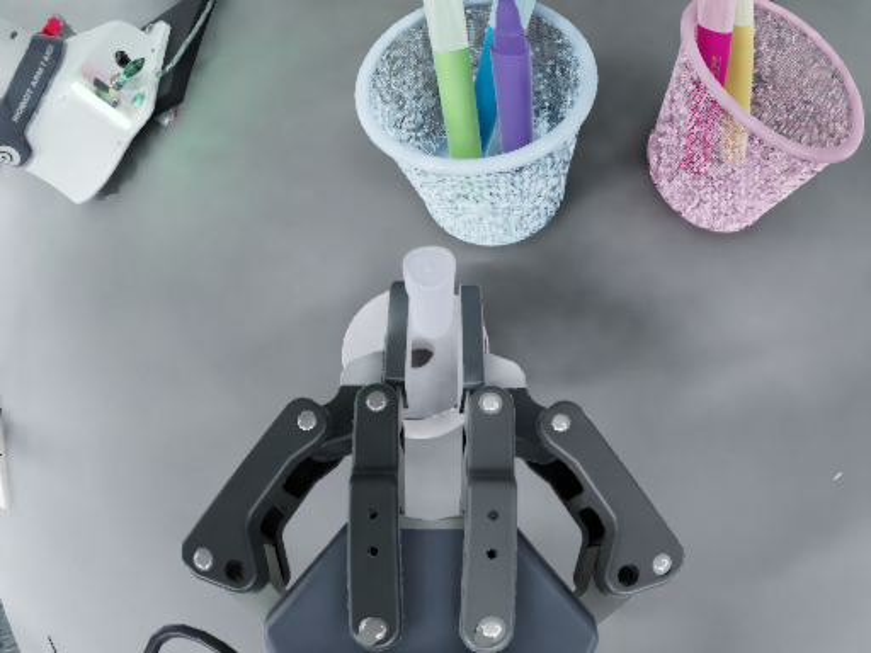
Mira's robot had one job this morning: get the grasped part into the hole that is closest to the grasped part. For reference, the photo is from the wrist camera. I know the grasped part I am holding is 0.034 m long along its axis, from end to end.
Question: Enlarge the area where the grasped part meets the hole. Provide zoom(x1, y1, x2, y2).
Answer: zoom(350, 220, 530, 400)
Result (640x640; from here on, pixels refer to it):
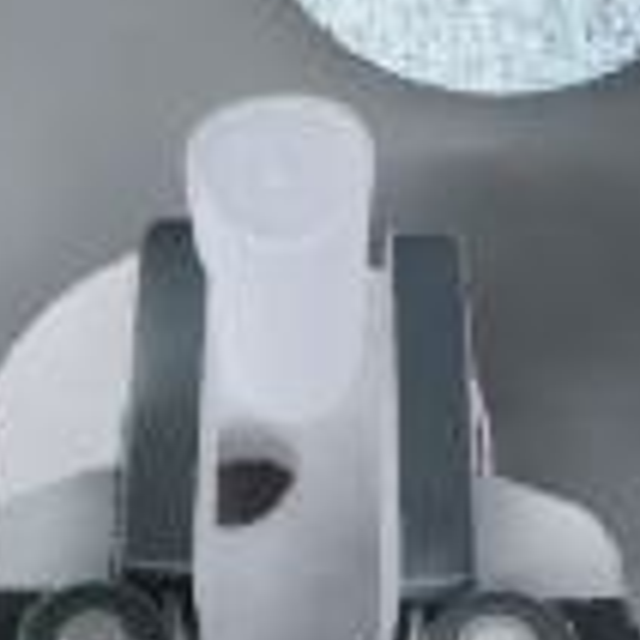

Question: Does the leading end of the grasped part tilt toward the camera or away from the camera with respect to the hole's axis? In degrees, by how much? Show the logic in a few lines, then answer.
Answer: Leading end at [287, 352]
30 mm back along its center line: [281, 191]
If it were straight, that would be at [270, 186]
The difference has a component of 6.8 px toward the camera
At about 9.8 px/mm, that's 6.8 / 9.8 = 0.7 mm
Its tail end leans asin(0.7 / 30) = 1° that way, so its leading end points away from the camera
Answer: away, 1 deg

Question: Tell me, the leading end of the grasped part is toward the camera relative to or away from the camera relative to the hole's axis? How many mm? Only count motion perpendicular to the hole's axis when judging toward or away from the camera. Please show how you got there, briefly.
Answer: Leading end at [287, 352], hole at [227, 454]
Gap along the axis ≈ 20.7 mm
Pushed straight in, it lands at [295, 436]
Its miss has a component of 6.8 px away from the camera
Scale that way ≈ 7.96 px/mm
Offset = 6.8 / 7.96 = 0.9 mm
Answer: away, 0.9 mm

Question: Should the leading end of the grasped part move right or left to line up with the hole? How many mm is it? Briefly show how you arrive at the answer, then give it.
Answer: Leading end at [287, 352], hole at [227, 454]
Gap along the axis ≈ 20.7 mm
Pushed straight in, it lands at [295, 436]
Its miss has a component of 69.7 px right
Scale that way ≈ 8.75 px/mm
Offset = 69.7 / 8.75 = 8.0 mm
Answer: left, 8.0 mm

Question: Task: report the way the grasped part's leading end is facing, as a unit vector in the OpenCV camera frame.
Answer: [0.01, 0.43, 0.90]

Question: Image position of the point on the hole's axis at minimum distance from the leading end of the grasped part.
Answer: [210, 371]
